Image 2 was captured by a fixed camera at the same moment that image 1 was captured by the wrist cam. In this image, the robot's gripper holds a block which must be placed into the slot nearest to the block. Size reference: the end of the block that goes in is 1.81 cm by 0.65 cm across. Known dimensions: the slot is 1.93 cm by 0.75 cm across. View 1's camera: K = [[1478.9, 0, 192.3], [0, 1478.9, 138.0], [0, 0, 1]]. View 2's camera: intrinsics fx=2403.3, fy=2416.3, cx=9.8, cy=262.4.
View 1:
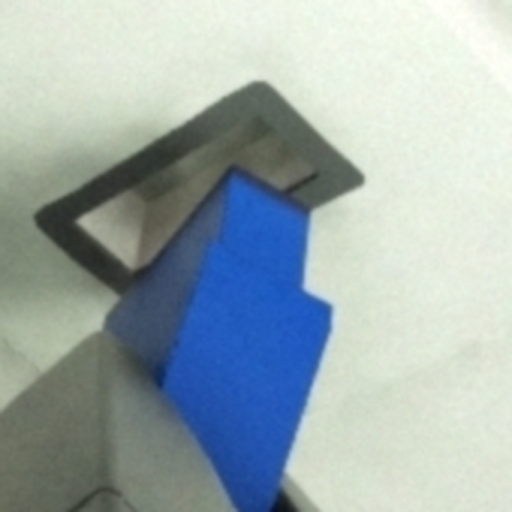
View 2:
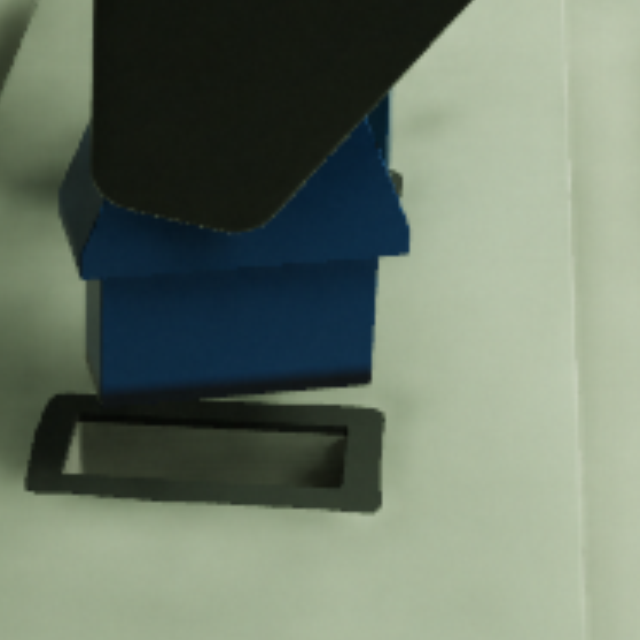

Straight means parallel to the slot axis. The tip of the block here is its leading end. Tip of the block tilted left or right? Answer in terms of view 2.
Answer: Left

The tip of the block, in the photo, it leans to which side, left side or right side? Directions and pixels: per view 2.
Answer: left

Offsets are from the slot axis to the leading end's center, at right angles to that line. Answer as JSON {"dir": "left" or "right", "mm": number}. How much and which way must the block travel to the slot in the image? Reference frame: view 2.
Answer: {"dir": "left", "mm": 2}

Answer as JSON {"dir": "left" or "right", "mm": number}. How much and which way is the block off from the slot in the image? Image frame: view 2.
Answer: {"dir": "right", "mm": 2}

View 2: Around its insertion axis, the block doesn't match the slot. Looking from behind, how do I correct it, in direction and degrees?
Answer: Clockwise by 18°

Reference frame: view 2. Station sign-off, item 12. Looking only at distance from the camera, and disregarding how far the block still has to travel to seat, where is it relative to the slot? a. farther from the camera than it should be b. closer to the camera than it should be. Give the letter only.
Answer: b

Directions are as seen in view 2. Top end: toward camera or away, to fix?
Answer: toward

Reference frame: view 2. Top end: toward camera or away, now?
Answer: away

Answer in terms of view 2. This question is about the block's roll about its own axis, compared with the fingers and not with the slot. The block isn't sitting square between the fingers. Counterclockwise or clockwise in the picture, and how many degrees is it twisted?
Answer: Counterclockwise, 13°

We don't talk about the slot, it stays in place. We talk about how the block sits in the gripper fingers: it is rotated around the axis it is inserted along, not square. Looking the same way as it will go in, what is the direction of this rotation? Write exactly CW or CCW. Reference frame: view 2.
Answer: CCW
